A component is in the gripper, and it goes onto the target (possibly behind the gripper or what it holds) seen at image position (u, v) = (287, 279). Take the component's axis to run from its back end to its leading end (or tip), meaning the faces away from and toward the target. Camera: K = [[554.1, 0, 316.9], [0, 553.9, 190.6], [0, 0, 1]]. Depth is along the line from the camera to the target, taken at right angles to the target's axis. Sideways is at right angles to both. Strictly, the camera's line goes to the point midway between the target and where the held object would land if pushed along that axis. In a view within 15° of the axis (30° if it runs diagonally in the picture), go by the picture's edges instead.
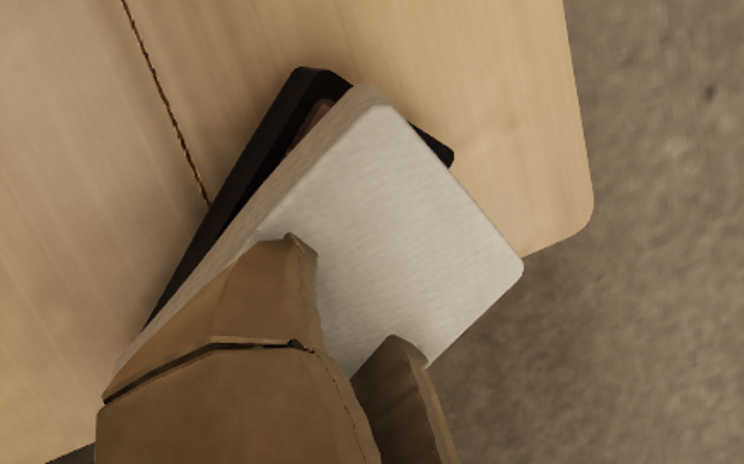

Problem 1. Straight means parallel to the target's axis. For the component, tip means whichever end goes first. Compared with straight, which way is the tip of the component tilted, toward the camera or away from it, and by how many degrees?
Toward the camera, 9°

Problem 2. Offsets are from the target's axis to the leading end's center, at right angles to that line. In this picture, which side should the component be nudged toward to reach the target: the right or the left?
It should be nudged toward the left.

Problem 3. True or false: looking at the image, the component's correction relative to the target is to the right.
False

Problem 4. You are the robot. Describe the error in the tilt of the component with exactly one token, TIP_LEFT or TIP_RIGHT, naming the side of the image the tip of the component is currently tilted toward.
TIP_RIGHT

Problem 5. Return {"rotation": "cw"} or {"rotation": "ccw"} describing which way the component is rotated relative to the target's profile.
{"rotation": "cw"}
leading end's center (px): [317, 290]
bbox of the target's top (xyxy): [142, 72, 436, 447]
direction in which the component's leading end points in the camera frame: [-0.16, -0.45, 0.88]
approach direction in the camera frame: [-0.22, -0.28, 0.94]
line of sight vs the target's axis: 27 degrees
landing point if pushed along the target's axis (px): [308, 273]
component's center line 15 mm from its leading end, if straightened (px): [328, 314]
